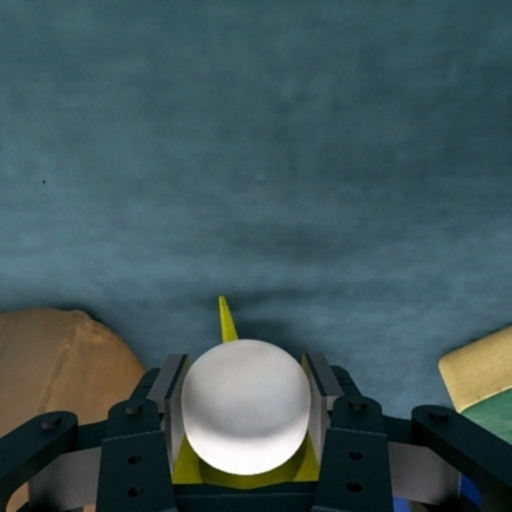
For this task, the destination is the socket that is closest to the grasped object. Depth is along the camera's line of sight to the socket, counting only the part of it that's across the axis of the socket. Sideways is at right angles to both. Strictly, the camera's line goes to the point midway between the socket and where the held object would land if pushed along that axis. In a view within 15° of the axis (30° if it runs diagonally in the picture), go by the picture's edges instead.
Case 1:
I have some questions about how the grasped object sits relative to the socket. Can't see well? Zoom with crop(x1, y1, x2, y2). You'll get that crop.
crop(190, 262, 440, 512)
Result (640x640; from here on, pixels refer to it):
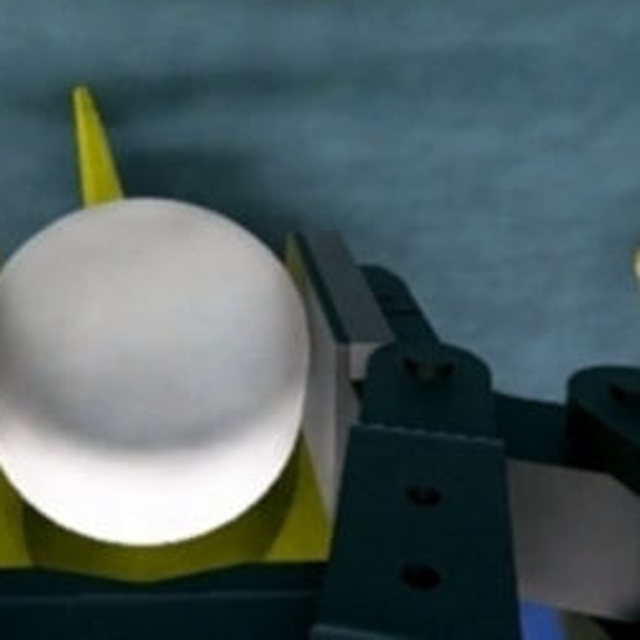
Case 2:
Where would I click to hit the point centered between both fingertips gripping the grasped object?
(143, 316)
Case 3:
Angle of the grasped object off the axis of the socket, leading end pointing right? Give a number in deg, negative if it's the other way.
-14
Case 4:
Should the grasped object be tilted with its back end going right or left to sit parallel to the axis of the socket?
left
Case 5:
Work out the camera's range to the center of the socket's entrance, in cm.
16.7 cm
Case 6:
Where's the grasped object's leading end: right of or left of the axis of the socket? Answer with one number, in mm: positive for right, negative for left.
3.6
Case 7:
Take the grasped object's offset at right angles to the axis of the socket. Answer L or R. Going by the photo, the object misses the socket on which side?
R
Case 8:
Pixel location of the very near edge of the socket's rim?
(218, 598)
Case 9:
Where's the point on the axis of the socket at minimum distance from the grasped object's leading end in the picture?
(121, 403)
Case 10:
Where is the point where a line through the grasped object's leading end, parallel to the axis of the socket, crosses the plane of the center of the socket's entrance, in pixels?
(169, 437)
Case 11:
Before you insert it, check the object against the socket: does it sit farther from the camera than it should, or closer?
Farther
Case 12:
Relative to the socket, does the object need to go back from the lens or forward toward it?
Forward toward the lens, 0.8 mm.
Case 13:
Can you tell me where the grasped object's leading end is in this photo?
(143, 384)
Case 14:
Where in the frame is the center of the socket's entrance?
(148, 455)
